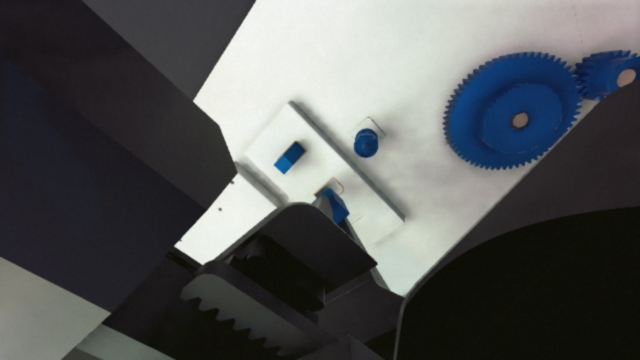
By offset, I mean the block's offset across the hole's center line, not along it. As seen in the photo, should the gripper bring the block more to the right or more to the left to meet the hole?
It should bring it more to the right.
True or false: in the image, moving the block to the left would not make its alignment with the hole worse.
False
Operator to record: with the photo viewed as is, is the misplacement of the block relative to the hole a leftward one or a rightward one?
Leftward
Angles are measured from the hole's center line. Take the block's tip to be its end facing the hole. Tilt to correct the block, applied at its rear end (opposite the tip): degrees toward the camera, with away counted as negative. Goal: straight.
-9°
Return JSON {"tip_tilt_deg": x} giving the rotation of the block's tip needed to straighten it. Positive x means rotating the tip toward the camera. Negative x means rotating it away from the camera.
{"tip_tilt_deg": 9}
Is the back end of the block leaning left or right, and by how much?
Right, 14°
